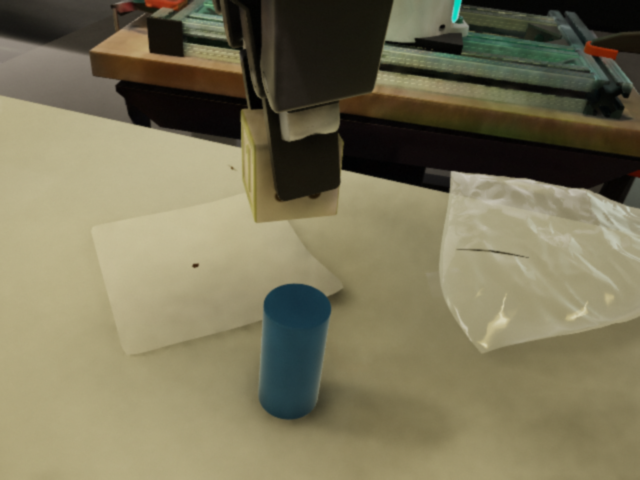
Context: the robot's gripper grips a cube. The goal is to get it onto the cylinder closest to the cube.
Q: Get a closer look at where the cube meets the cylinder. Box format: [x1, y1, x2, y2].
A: [120, 150, 390, 420]
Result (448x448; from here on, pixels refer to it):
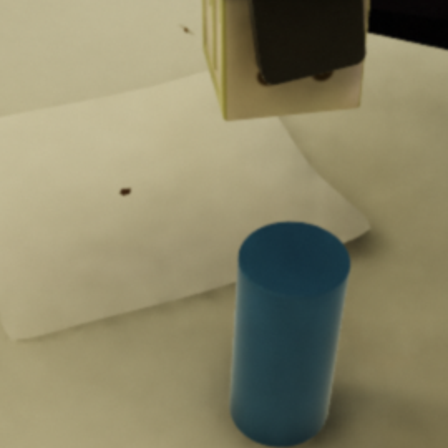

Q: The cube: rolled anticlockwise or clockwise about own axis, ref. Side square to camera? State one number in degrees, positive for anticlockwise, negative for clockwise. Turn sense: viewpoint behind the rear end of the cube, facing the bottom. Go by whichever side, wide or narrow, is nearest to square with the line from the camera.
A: 15

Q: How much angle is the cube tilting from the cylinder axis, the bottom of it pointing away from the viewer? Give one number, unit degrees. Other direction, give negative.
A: 1

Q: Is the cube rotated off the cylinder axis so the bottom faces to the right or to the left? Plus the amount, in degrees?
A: right, 1°

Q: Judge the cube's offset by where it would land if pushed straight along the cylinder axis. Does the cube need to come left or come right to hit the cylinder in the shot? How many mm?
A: Right, 7.6 mm

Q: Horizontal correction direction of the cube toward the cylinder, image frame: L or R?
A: R

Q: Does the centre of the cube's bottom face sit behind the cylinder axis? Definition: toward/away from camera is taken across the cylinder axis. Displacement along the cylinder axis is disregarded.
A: yes

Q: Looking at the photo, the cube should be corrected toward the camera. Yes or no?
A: Yes
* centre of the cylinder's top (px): [294, 256]
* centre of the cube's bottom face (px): [279, 79]
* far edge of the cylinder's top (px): [297, 220]
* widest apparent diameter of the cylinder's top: 113 px
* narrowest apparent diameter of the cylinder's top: 77 px
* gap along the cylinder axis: 51.0 mm
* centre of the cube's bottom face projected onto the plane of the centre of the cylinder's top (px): [265, 248]
